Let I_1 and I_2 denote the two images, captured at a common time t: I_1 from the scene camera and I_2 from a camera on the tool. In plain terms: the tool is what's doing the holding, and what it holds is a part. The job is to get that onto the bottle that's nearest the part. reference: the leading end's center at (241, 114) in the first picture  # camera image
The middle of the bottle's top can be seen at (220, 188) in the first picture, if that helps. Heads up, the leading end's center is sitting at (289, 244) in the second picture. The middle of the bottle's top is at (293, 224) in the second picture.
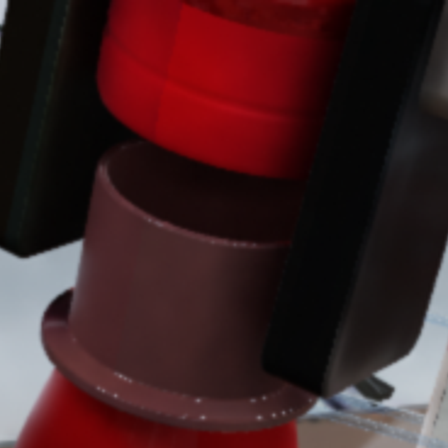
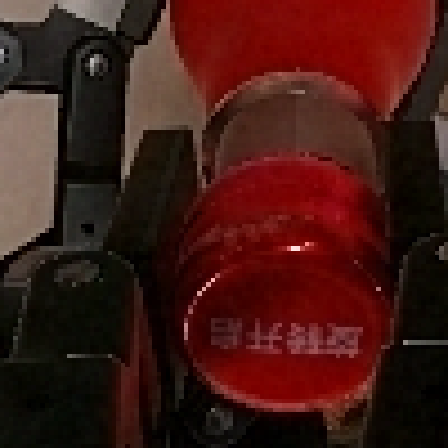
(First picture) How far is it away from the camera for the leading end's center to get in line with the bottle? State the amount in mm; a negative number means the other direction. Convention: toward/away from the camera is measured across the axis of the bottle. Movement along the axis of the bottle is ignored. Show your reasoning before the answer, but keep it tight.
The first picture: leading end at (241, 114), bottle at (220, 188)
The second picture: leading end at (289, 244), bottle at (293, 224)
Let g be the gap along the axis, d the offset away from the first picture's camera, and s the offset to the right in the first picture
s ≈ 0.5 mm
In the first picture it looks 7.3 mm out along the axis: 0.91 g + 0.4 d = 7.3
In the second picture it looks 2.6 mm out along the axis: 0.56 g - 0.7 d - 0.44 s = 2.6
Solving: g = 7.2 mm, d = 1.8 mm
Final answer: -1.8

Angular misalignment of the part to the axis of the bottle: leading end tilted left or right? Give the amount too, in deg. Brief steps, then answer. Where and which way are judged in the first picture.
Leading end at (241, 114)
10 mm back along its center line: (263, 15)
If it were straight, that would be at (263, 15)
The difference has a component of 0.2 px left
At about 10.85 px/mm, that's 0.2 / 10.85 = 0.0 mm
Its rear end leans asin(0.0 / 10) = 0° that way
Final answer: 0°
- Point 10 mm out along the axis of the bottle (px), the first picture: (241, 92)
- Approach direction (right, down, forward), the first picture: [-0.24, 0.83, 0.51]
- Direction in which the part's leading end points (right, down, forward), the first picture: [-0.24, 0.83, 0.51]
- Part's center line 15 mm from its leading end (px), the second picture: (286, 315)
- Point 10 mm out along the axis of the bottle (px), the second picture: (292, 267)
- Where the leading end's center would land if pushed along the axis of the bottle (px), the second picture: (290, 214)
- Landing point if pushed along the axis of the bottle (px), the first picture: (226, 182)
